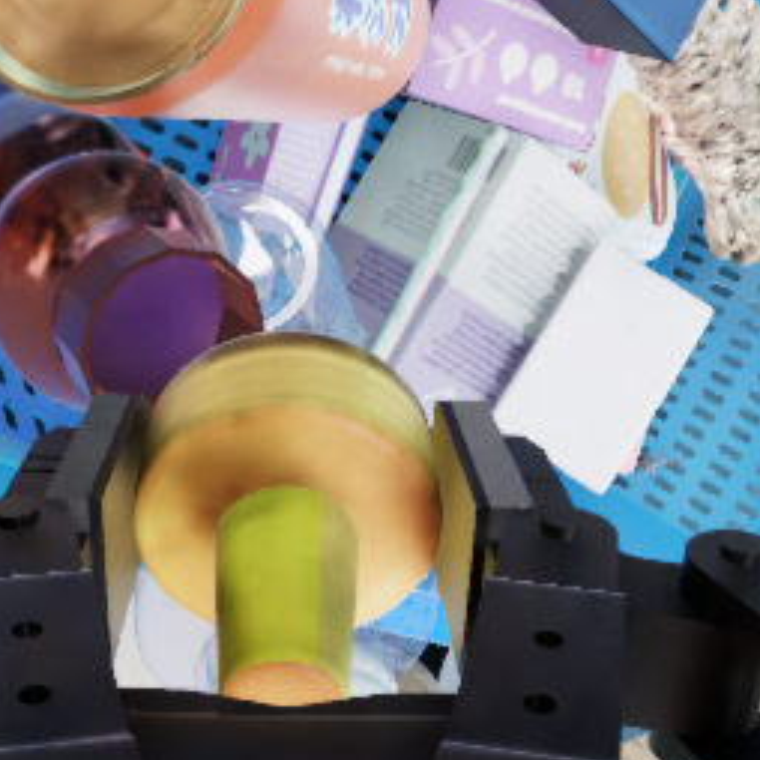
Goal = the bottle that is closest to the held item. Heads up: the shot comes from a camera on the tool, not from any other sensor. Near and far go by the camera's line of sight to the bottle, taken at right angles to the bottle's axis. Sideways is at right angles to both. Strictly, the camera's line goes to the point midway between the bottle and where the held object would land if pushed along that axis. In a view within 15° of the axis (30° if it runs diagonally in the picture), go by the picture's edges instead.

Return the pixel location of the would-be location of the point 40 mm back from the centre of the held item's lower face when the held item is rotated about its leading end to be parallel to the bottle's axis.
(445, 589)
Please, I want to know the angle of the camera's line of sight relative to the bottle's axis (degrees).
30 degrees
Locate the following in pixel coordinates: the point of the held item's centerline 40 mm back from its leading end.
(284, 652)
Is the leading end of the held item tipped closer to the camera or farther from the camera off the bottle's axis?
farther
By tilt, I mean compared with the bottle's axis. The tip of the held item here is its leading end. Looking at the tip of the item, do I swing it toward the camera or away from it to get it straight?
Toward
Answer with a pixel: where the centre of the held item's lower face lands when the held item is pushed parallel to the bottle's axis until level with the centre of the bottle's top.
(174, 346)
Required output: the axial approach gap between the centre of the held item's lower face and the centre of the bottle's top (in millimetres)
43.4 mm
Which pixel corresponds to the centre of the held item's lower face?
(288, 449)
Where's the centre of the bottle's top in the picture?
(174, 344)
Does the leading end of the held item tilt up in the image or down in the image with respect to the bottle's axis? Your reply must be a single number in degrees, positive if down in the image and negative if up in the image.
-27
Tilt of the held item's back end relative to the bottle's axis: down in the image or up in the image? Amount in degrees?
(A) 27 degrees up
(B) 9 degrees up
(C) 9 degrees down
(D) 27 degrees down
D
